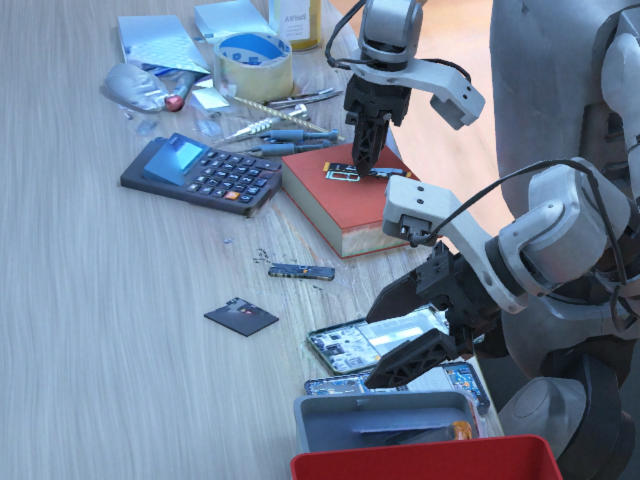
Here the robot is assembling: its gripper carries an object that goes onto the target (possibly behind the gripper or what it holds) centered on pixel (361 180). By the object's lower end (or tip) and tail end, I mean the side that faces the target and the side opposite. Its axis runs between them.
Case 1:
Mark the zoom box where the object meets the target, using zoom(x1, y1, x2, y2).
zoom(130, 0, 490, 360)
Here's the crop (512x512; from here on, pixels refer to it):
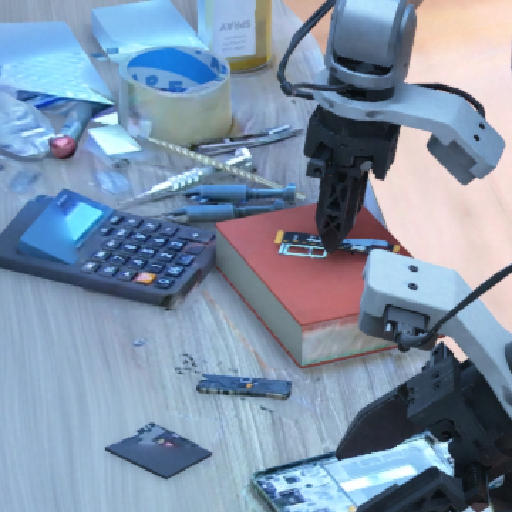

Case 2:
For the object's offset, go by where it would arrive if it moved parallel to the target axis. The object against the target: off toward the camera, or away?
away

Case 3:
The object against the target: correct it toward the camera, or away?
toward the camera

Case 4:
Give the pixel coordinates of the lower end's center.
[336, 246]

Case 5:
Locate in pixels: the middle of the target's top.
[329, 257]

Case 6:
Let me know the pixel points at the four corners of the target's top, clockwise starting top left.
[213, 222], [354, 194], [449, 292], [301, 325]

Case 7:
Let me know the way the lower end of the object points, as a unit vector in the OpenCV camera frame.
[-0.01, 0.86, 0.52]

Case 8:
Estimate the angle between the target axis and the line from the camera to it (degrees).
60.4

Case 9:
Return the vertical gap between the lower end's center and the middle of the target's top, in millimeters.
4.3

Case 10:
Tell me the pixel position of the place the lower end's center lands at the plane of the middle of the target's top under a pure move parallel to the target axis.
[336, 251]
